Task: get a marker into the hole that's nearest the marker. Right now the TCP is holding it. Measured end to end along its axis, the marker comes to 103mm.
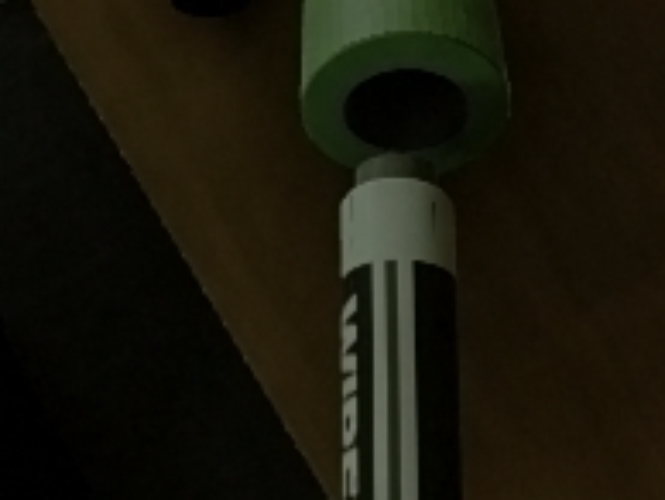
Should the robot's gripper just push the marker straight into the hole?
No. Swing the marker's tail end 13 deg toward the viewer, pivoting on its leading end. Move the marker 2.0 mm to the right and 3.6 mm toward the viewer. Then guide it straight in.
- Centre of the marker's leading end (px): (396, 151)
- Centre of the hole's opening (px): (406, 111)
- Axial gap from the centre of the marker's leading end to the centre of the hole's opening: 5.6 mm
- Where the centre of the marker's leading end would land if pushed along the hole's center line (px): (394, 127)
